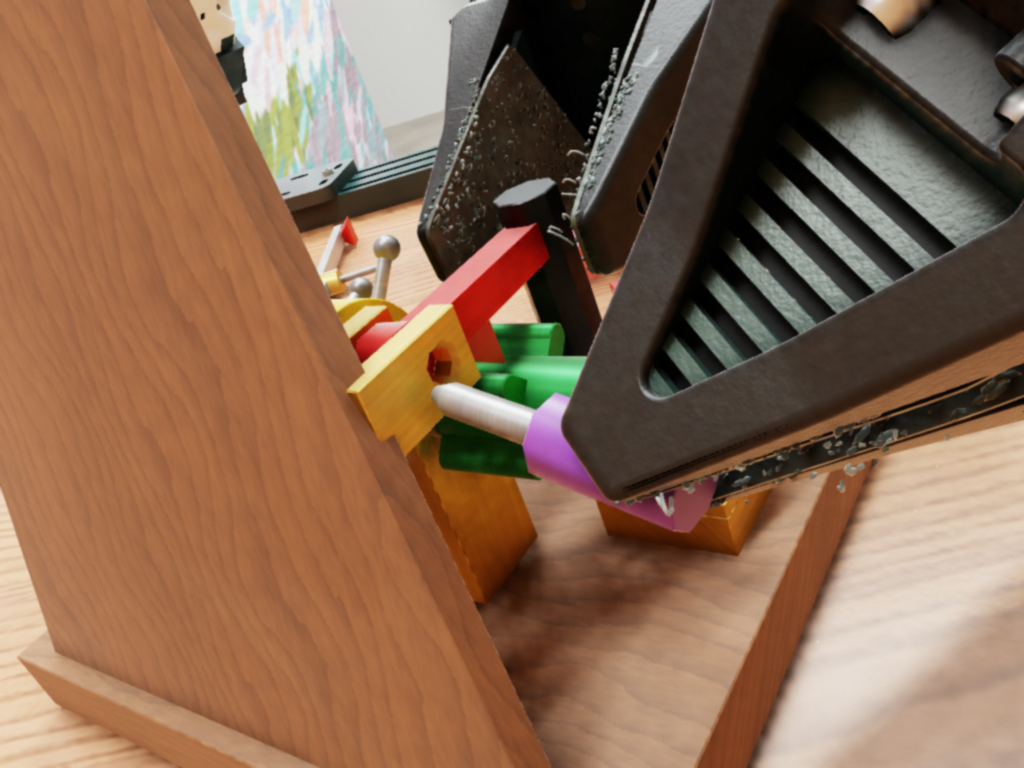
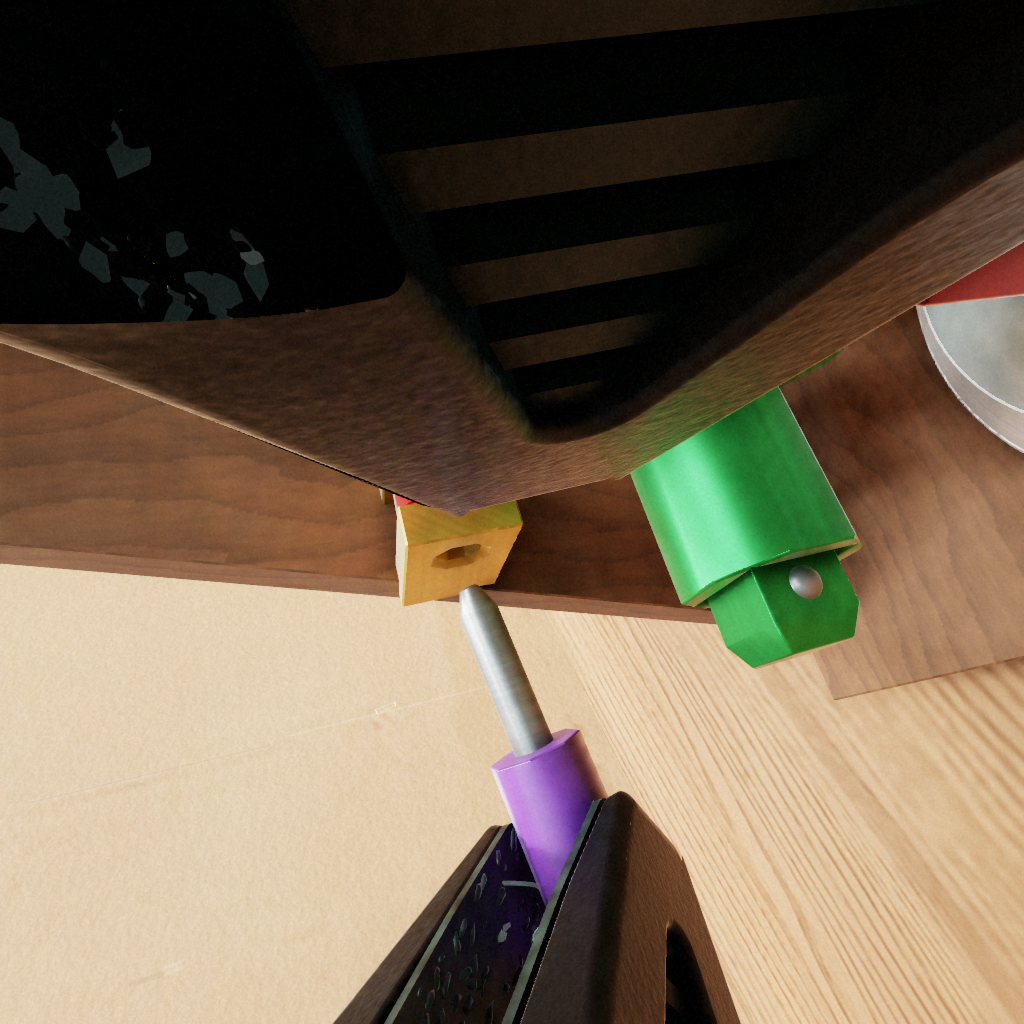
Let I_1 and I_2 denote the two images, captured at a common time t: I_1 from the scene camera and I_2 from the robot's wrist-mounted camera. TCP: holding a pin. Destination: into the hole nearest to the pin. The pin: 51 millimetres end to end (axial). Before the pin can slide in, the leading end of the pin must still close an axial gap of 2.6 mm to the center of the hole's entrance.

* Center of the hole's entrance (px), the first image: (443, 364)
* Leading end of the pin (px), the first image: (435, 393)
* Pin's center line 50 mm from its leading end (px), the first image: (690, 486)
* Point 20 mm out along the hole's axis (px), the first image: (535, 367)
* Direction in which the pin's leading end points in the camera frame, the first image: [-0.76, -0.25, 0.60]
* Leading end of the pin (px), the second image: (468, 587)
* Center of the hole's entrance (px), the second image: (460, 556)
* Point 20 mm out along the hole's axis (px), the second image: (496, 696)
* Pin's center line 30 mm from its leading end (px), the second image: (548, 781)
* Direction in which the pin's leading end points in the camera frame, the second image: [-0.39, -0.90, 0.18]
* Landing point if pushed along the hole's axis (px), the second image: (464, 570)
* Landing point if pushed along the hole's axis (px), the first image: (424, 392)
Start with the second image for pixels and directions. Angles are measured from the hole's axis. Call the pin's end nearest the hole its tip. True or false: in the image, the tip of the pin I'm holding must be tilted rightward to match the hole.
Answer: True
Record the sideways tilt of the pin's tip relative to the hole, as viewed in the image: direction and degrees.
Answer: Left, 8°
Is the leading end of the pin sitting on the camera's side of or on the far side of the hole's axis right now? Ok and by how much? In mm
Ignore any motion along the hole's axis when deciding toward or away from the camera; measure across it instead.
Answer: Far side, 7.0 mm
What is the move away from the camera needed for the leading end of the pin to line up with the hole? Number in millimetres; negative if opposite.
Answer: -7.0
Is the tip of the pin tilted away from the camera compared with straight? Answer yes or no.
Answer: no
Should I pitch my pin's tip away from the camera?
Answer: Yes.
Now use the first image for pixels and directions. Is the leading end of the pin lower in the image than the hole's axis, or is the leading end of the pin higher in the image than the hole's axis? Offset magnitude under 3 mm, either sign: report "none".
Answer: Lower
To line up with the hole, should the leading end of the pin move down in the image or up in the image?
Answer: Up
